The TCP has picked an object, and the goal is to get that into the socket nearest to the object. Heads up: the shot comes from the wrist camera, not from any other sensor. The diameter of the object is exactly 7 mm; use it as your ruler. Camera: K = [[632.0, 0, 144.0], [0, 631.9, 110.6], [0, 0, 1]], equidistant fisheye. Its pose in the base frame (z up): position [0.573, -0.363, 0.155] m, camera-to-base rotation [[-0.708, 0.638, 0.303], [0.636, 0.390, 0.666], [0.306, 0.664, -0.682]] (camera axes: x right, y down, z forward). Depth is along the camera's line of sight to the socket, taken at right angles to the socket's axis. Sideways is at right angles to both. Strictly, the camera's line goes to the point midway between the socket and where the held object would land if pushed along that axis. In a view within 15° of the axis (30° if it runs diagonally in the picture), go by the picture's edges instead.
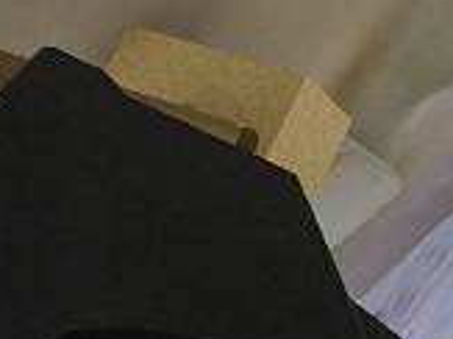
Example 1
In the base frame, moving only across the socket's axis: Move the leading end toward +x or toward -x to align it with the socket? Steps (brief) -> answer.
Move toward the bottom of the picture ≈ -0.5 mm, along [0.94, 0.00, 0.35]
Move away from the viewer ≈ -2.4 mm, along [0.35, 0.00, -0.94]
x: -0.5 × 0.94 + -2.4 × 0.35 = -1.3 mm
Answer: -x
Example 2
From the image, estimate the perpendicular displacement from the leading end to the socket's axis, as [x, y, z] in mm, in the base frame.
[-1.3, 0.0, 2.1]
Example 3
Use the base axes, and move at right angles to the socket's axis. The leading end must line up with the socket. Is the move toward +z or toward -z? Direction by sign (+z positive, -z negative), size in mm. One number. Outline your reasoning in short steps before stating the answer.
Move toward the bottom of the picture ≈ -0.5 mm, along [0.94, 0.00, 0.35]
Move away from the viewer ≈ -2.4 mm, along [0.35, 0.00, -0.94]
z: -0.5 × 0.35 + -2.4 × -0.94 = 2.1 mm
Answer: +2.1
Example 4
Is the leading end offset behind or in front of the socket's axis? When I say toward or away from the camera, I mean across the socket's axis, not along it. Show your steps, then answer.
Leading end at x=228, y=134, socket at x=243, y=142
Gap along the axis ≈ 3.5 mm
Pushed straight in, it lands at x=236, y=140
Its miss has a component of 7.6 px away from the viewer
Scale that way ≈ 3.18 px/mm
Offset = 7.6 / 3.18 = 2.4 mm
Answer: Behind
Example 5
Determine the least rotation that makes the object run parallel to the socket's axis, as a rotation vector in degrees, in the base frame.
[3, 0, -12]
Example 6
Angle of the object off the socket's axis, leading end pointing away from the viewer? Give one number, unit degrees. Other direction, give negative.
-1
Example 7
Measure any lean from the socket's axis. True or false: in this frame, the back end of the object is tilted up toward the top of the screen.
False
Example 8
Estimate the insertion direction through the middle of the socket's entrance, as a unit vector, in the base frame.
[0.00, 1.00, 0.00]
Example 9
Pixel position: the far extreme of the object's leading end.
x=219, y=128
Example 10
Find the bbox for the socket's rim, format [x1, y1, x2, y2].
[229, 126, 258, 158]
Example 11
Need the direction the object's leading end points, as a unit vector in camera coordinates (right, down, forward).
[0.75, 0.21, 0.63]
